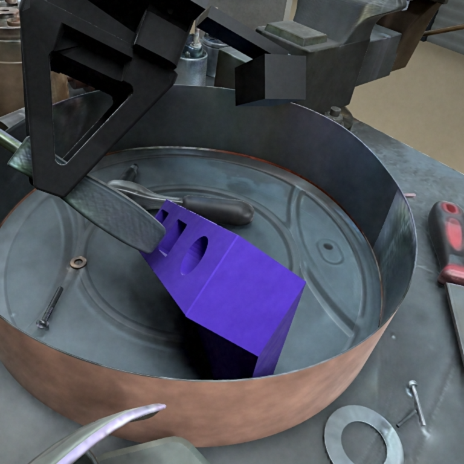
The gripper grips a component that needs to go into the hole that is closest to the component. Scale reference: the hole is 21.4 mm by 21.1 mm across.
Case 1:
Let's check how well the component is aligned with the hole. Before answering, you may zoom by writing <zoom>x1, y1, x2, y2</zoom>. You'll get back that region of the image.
<zoom>30, 140, 220, 330</zoom>
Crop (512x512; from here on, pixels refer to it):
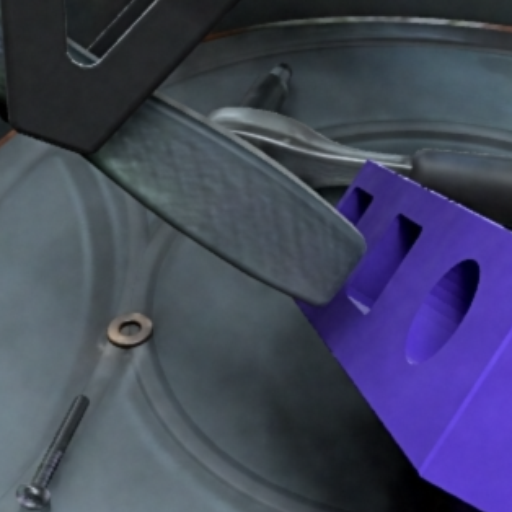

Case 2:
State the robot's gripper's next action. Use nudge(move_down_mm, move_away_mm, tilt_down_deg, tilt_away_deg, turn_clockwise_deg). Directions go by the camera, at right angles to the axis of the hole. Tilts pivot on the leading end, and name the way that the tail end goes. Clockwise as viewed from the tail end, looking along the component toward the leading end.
nudge(-5.9, 3.6, 2, 0, -3)

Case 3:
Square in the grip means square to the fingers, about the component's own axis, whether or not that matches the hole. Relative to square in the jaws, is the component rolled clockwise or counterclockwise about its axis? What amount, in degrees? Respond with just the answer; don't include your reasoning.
3 degrees clockwise
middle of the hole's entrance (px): [383, 261]
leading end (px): [344, 272]
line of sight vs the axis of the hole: 73 degrees
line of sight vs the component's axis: 74 degrees
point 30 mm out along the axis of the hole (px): [260, 184]
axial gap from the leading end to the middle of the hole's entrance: 7 mm
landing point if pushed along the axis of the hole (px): [371, 288]
